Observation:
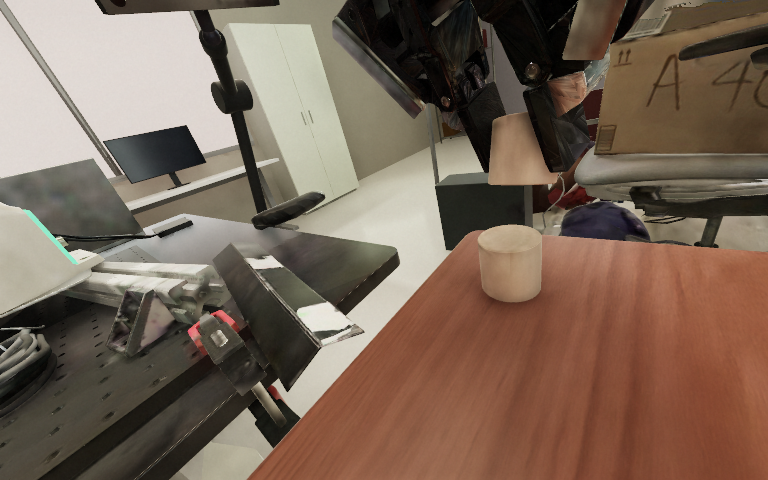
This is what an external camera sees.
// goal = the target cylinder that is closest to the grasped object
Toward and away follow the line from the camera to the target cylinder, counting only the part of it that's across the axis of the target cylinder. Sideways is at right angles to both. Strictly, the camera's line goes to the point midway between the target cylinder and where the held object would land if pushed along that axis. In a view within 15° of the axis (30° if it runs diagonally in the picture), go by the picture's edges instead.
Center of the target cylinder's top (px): (508, 237)
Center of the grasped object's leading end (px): (520, 183)
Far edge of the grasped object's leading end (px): (518, 181)
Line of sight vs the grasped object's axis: 86.9°
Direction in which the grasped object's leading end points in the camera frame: [0.04, 0.97, 0.25]
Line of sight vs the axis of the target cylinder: 61.4°
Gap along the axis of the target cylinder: 23.3 mm
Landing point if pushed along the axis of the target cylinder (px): (522, 226)
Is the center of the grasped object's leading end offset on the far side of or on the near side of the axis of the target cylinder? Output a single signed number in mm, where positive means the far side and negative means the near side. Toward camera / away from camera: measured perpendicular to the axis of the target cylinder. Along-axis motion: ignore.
10.4
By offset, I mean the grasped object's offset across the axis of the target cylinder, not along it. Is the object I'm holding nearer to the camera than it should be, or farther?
It's farther than it should be.
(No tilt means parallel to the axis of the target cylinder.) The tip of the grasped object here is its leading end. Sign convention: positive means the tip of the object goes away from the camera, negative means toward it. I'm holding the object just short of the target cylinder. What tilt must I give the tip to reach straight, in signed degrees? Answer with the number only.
15.1
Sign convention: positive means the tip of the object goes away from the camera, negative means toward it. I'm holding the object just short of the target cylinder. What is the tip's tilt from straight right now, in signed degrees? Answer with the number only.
-15.1
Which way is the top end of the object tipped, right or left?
It's tipped right.
